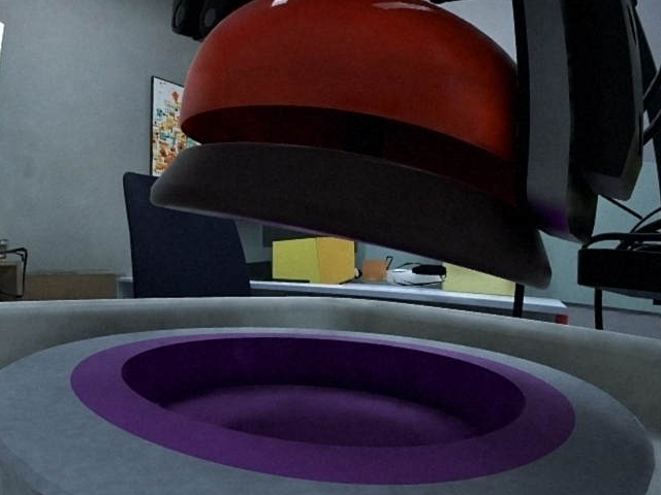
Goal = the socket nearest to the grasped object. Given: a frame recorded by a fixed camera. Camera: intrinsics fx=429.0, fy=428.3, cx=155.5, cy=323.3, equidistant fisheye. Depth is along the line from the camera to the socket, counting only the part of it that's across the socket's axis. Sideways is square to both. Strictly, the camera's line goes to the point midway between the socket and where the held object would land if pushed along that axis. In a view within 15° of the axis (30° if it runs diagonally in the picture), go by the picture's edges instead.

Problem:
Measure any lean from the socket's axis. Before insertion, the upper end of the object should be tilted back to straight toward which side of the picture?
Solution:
Left
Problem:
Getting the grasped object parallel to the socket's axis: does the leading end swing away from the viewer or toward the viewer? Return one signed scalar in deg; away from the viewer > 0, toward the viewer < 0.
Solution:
-4.7
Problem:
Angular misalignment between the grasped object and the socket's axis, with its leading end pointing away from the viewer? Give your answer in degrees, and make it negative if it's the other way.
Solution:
+4.7
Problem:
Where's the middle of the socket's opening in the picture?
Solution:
[322, 368]
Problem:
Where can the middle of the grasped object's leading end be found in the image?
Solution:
[347, 242]
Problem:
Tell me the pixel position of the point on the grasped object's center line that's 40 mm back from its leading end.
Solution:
[371, 35]
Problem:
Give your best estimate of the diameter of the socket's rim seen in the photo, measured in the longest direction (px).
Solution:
405 px
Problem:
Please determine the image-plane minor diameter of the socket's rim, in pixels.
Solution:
105 px
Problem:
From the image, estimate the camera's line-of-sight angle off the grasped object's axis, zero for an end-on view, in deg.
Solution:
89.9°
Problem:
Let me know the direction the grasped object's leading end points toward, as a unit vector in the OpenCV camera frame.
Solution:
[-0.14, 0.95, 0.27]
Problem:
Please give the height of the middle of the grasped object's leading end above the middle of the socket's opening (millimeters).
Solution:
23 mm
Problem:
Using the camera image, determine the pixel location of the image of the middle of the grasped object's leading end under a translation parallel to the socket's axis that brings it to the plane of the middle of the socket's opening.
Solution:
[341, 369]
